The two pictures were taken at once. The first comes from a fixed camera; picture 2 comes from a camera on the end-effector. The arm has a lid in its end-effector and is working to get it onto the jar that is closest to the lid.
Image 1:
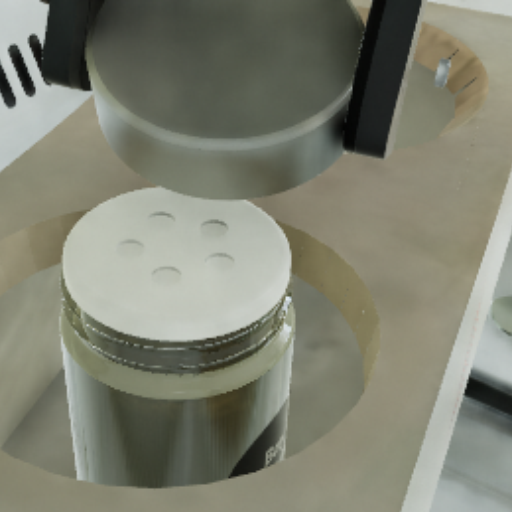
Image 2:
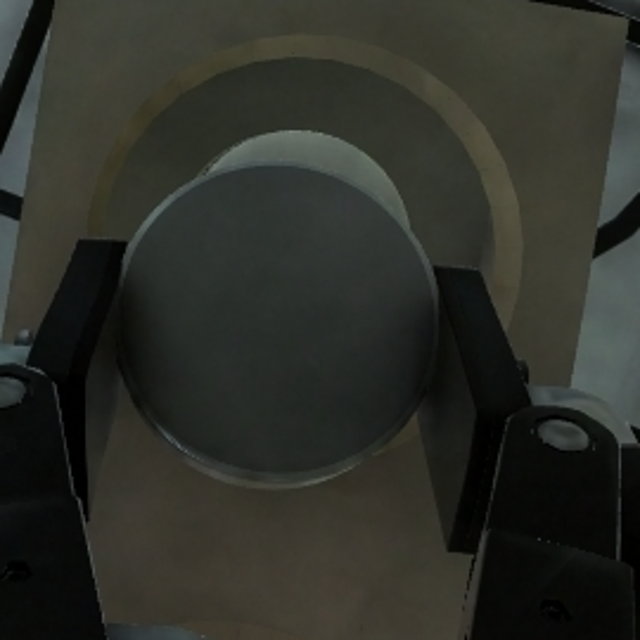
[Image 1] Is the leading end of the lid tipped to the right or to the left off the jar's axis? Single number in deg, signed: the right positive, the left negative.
4
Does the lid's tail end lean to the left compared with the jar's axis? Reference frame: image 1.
Yes
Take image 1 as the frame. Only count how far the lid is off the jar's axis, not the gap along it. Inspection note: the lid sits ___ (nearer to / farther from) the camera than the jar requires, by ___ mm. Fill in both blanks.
Farther from, 11.3 mm
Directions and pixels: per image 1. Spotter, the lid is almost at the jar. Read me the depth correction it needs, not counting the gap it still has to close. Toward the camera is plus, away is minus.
+11.3 mm
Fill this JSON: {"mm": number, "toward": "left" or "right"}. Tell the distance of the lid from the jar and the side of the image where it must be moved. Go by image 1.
{"mm": 9.0, "toward": "left"}
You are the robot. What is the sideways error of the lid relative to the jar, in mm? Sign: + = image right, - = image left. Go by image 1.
+9.0 mm
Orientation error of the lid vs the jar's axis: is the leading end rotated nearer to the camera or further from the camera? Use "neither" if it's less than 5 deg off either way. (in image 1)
Further
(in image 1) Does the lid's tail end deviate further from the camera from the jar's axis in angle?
No
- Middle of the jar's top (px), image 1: (178, 246)
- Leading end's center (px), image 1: (231, 98)
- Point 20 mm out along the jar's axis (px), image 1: (176, 146)
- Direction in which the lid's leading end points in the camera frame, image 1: [-0.03, 0.54, 0.84]
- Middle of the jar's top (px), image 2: (297, 246)
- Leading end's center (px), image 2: (270, 334)
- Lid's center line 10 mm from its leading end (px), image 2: (276, 318)
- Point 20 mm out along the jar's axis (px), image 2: (310, 245)
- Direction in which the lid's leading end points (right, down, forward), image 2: [-0.05, 0.27, 0.96]
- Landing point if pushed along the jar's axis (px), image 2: (261, 324)
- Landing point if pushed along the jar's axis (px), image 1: (228, 209)
